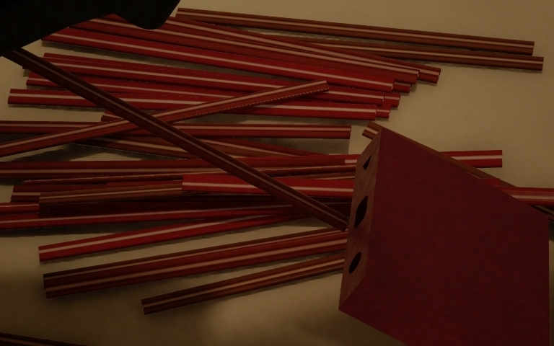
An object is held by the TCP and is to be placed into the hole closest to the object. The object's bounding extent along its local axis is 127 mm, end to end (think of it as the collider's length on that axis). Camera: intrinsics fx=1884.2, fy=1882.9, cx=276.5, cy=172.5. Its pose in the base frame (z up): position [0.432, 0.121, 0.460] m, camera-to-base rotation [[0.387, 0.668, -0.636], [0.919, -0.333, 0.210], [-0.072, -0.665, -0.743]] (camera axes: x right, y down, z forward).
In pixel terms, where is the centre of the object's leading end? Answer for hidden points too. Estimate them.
(345, 224)

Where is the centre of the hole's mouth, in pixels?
(361, 211)

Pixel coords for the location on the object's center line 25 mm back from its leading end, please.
(265, 183)

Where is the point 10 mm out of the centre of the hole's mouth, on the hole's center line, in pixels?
(329, 195)

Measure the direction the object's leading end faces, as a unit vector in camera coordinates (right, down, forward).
[0.86, 0.45, 0.23]

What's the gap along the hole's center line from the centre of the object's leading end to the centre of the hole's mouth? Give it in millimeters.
1.9 mm

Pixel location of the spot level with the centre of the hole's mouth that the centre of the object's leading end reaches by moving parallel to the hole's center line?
(351, 227)

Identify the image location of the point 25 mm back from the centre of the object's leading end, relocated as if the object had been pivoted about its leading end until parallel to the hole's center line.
(265, 183)

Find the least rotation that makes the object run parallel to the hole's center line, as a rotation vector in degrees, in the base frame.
[0, 0, 0]

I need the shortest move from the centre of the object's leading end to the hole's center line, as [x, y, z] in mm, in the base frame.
[-1.3, 3.6, 3.5]

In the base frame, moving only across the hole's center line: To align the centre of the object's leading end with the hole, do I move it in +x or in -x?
-x

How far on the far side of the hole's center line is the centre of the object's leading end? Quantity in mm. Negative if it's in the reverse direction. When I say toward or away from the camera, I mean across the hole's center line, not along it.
1.1

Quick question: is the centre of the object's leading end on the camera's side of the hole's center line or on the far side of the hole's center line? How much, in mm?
1.1 mm to the far side
